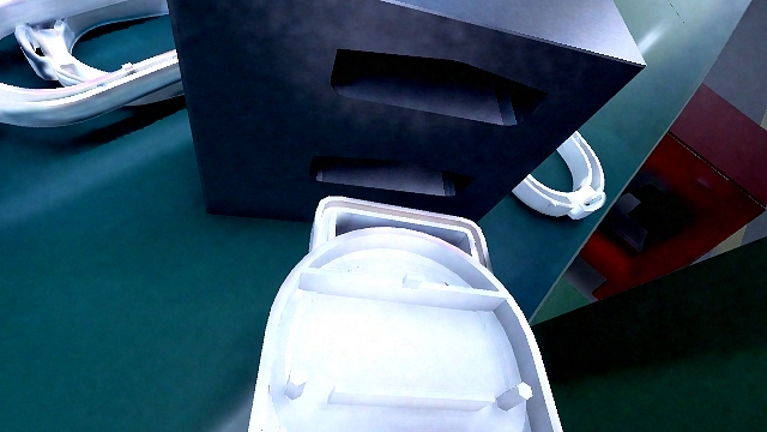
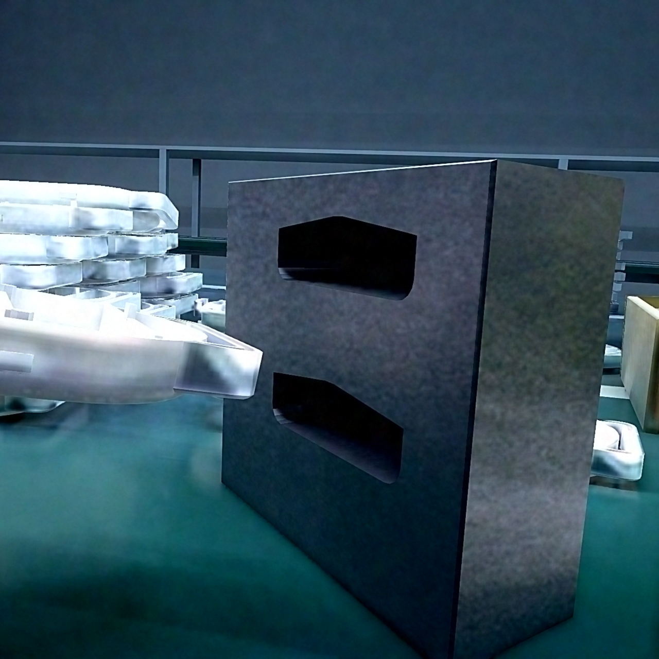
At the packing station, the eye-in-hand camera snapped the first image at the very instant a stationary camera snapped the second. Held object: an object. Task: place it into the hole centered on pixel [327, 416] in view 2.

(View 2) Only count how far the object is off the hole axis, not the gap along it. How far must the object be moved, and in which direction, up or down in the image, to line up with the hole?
18 mm down

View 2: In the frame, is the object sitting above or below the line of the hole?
Above

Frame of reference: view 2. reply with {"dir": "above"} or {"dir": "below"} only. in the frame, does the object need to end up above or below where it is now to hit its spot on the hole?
{"dir": "below"}

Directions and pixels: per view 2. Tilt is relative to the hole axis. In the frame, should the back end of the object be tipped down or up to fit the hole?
down

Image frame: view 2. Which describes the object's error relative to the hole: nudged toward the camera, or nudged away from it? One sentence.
It's nudged away from the camera.

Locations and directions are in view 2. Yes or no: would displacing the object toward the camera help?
Yes

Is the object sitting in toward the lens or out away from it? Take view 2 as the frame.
out
